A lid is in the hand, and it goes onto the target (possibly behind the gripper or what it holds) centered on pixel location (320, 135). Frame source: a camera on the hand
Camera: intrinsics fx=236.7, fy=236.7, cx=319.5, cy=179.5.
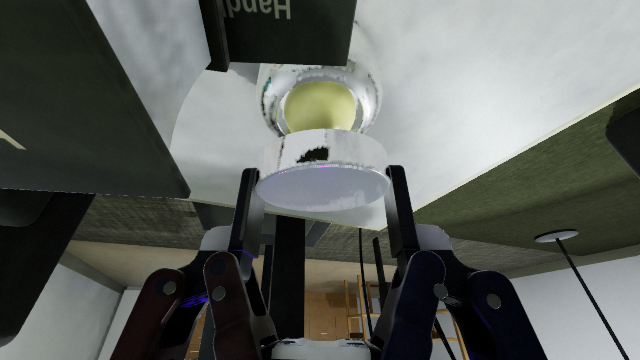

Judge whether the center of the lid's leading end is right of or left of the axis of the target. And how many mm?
right, 0.3 mm
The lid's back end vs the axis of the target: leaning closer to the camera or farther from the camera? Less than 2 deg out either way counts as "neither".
farther
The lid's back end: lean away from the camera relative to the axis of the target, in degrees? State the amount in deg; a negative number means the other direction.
9
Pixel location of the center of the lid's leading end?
(322, 166)
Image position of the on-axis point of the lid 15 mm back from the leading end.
(323, 194)
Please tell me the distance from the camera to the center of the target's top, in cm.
13.3 cm
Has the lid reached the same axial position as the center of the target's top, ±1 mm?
no
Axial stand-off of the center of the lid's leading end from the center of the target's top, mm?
21.1 mm
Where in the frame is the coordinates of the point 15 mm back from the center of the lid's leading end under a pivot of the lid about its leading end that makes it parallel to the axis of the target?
(323, 192)
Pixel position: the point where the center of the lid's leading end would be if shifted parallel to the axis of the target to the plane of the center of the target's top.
(321, 135)
